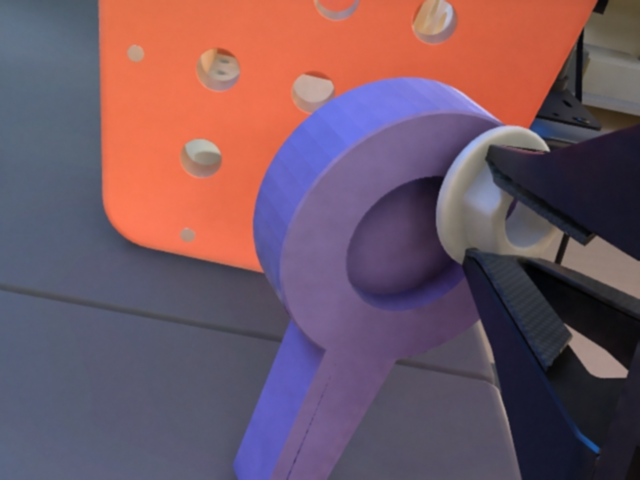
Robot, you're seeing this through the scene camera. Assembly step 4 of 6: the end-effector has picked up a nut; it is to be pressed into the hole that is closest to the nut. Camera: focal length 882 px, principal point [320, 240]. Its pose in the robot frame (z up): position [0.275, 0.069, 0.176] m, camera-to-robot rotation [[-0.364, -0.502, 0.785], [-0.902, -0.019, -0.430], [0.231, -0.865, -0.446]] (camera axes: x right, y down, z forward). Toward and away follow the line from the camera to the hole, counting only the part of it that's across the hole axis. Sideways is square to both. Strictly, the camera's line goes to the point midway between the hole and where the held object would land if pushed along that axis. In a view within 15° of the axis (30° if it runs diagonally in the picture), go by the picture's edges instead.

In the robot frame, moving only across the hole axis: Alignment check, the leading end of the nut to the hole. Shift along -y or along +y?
+y

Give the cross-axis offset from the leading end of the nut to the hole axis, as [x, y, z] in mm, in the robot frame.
[0.0, 10.3, -17.1]

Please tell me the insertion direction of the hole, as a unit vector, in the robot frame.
[1.00, 0.00, 0.00]

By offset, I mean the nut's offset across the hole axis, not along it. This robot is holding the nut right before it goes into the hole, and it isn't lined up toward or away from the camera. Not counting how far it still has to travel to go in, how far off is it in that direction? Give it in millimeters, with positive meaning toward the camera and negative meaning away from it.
+1.2 mm

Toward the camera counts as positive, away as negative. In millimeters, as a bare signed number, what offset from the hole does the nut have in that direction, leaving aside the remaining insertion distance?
1.2

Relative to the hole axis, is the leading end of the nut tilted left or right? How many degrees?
left, 12°

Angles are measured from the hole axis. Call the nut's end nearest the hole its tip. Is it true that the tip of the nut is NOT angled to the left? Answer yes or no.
no

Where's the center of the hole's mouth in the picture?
[418, 246]

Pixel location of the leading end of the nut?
[492, 196]

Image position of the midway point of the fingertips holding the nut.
[508, 206]

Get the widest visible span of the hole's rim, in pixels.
156 px

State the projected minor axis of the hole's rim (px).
115 px

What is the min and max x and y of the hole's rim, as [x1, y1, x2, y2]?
[346, 176, 486, 310]

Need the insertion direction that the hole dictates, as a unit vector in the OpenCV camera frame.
[-0.36, -0.50, 0.78]

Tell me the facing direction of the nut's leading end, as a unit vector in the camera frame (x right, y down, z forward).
[-0.52, -0.35, 0.78]

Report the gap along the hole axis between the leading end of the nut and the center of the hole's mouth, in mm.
6.8 mm

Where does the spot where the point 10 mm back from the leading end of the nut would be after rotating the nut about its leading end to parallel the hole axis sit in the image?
[516, 218]

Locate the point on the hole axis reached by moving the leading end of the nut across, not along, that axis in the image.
[431, 261]

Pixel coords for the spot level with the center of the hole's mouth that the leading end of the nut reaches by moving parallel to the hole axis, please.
[477, 183]
